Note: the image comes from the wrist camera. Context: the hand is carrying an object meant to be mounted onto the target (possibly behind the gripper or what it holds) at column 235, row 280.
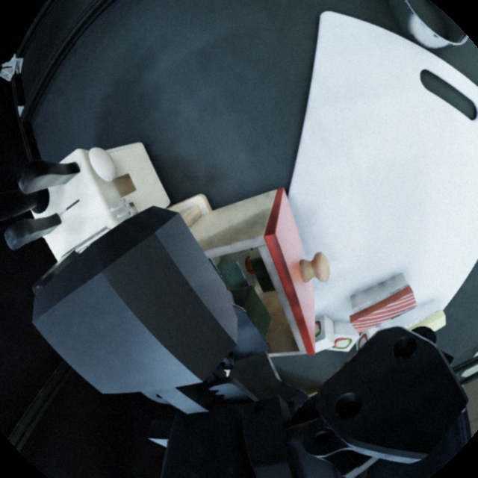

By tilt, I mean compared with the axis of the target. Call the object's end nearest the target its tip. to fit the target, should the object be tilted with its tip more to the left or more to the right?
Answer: left

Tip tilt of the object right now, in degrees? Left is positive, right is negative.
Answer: -4.7°

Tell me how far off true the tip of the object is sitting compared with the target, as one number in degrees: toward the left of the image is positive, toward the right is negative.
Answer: -4.7°

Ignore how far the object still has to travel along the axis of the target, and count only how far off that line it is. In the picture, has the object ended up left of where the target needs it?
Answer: No

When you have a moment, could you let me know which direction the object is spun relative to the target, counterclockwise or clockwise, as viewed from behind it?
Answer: Counterclockwise

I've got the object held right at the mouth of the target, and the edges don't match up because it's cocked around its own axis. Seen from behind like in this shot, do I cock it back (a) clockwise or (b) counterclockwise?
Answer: a

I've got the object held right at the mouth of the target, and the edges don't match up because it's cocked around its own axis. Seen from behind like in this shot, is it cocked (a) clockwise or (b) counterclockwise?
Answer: b
